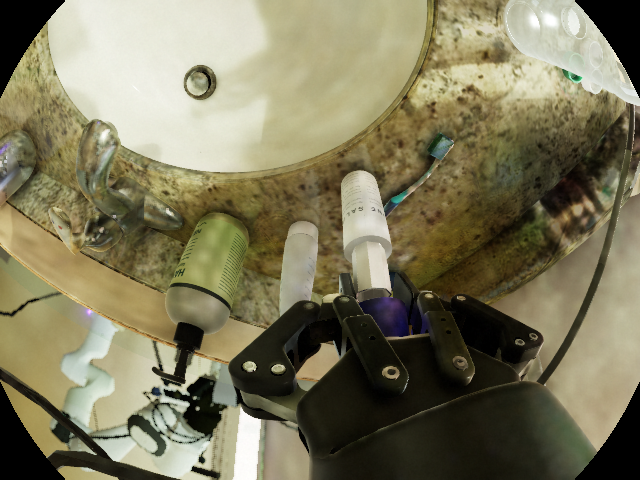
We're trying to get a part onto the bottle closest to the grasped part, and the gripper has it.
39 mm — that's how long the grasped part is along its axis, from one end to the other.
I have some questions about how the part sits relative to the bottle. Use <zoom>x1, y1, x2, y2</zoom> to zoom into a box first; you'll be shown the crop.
<zoom>310, 250, 410, 350</zoom>
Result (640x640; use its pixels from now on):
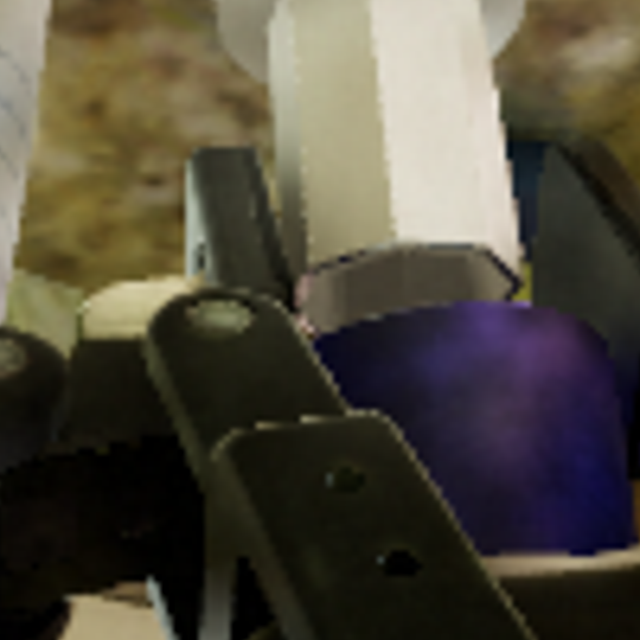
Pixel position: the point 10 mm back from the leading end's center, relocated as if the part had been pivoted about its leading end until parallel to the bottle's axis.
(444, 477)
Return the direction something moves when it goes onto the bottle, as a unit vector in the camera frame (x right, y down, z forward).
[0.03, -0.74, 0.67]
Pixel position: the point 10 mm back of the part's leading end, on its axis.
(445, 476)
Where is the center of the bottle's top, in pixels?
(405, 298)
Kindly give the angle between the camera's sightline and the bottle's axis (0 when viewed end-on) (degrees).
62°
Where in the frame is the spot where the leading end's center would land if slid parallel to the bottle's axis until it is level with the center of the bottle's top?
(429, 326)
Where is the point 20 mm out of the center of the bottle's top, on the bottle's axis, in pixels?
(422, 487)
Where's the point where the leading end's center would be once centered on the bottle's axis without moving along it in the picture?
(411, 358)
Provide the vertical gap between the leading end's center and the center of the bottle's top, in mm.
7 mm
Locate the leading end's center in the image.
(435, 384)
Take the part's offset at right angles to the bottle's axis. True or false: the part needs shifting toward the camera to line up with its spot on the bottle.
True
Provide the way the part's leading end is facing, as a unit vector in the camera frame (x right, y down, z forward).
[0.02, -0.73, 0.68]
